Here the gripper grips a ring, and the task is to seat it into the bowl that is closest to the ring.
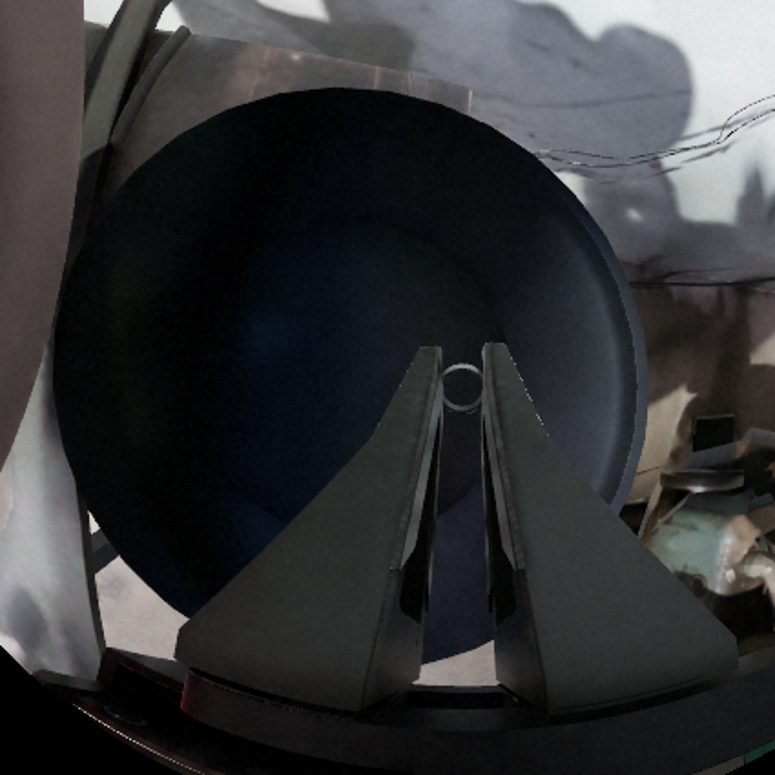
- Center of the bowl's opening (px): (357, 387)
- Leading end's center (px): (462, 386)
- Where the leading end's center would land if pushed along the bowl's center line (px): (446, 384)
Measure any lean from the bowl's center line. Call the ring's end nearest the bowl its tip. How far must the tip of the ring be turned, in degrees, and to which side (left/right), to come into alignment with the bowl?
16 degrees, left
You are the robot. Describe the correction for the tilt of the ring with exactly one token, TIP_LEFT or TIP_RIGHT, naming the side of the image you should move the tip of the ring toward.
TIP_LEFT
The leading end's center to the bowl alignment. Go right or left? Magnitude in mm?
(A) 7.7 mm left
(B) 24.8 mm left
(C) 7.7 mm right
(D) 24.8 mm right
B
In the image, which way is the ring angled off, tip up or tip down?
Tip up
